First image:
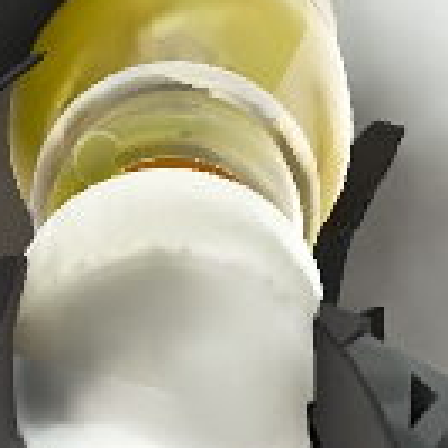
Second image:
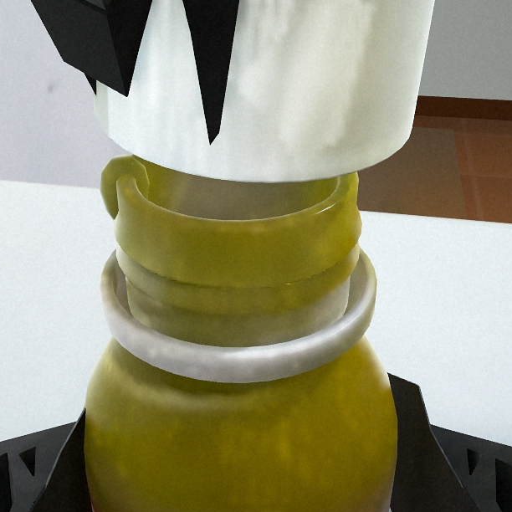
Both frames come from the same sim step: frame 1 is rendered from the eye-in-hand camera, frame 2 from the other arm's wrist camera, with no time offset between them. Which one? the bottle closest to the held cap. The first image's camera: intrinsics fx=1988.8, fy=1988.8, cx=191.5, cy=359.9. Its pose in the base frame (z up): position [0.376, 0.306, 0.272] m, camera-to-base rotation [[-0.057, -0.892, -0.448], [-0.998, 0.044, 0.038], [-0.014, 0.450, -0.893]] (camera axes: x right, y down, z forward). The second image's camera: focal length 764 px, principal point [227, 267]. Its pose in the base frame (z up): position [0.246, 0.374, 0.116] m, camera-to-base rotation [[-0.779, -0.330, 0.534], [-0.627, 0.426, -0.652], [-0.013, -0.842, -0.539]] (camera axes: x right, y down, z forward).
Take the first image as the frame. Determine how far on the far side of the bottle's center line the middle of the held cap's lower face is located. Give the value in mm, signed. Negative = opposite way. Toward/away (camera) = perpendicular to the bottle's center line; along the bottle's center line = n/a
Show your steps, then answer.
The first image: leading end at [168, 307], bottle at [167, 252]
The second image: leading end at [252, 110], bottle at [228, 165]
Let g be the gap along the axis, d the offset away from the first image's camera, and s the offset to the right in the first image
s ≈ 0.5 mm
In the first image it looks 5.5 mm out along the axis: 0.4 g + 0.92 d = 5.5
In the second image it looks 5.4 mm out along the axis: 0.91 g - 0.3 d + 0.29 s = 5.4
Solving: g = 6.8 mm, d = 3.0 mm
Answer: 3.0
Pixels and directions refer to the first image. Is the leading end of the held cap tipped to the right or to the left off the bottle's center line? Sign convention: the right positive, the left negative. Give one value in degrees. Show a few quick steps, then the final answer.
Leading end at [168, 307]
10 mm back along its center line: [168, 356]
If it were straight, that would be at [166, 350]
The difference has a component of 2.2 px to the right
At about 10.24 px/mm, that's 2.2 / 10.24 = 0.2 mm
Its back end leans asin(0.2 / 10) = 1° that way, so its leading end points to the left
Answer: -1
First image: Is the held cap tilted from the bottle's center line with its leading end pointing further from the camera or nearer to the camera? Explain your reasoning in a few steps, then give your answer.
If it were straight, the held cap would be seen about 25° from end-on
It's seen about 29° from end-on
Its back end leans 29 - 25 = 4° further from the camera, so its leading end points nearer to the camera
Answer: nearer
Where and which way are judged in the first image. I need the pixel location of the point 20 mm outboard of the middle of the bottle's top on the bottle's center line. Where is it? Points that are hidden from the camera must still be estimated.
[161, 336]
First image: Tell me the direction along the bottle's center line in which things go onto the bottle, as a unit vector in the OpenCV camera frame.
[0.01, -0.45, 0.89]
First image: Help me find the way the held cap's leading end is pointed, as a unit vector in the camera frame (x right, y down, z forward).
[0.00, -0.50, 0.86]
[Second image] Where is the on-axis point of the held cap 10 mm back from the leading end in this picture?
[259, 9]
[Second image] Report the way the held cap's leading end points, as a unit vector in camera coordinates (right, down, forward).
[-0.04, 0.83, 0.56]
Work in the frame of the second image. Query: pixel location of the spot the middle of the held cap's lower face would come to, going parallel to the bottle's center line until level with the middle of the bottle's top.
[252, 172]
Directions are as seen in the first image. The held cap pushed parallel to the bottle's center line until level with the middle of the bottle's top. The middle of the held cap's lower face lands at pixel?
[170, 279]
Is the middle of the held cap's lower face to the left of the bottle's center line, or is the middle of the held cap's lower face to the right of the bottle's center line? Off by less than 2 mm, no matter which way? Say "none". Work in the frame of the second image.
right
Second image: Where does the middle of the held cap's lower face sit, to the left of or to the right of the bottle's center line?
right
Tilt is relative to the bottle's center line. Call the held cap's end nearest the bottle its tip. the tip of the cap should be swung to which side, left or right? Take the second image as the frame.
right
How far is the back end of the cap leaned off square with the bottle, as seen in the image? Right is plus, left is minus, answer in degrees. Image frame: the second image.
3°
